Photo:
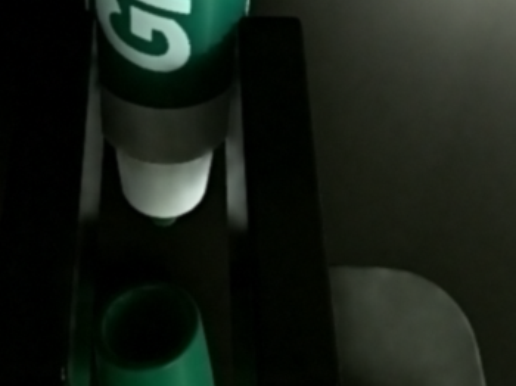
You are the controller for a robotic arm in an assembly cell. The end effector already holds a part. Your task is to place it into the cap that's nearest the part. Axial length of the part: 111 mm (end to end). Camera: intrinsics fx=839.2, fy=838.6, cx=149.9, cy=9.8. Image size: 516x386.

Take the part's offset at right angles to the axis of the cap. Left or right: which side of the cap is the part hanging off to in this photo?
right
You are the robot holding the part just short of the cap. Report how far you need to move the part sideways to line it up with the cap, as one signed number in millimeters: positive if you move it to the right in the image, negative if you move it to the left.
-6 mm
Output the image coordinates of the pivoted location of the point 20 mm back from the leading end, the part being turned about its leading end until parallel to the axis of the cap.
(139, 107)
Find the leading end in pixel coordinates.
(163, 217)
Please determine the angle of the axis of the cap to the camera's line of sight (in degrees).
37
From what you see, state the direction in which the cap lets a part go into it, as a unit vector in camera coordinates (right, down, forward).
[0.16, 0.82, 0.54]
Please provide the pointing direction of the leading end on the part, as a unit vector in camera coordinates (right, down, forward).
[0.00, 0.77, 0.64]
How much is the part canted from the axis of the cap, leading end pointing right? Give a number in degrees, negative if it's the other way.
-8
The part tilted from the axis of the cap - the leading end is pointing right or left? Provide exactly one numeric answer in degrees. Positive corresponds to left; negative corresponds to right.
8
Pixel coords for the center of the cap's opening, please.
(145, 322)
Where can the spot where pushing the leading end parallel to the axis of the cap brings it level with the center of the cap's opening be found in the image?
(183, 310)
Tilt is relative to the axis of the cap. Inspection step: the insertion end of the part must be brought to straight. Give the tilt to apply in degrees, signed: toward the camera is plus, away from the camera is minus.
8°
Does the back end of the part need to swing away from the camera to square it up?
Yes
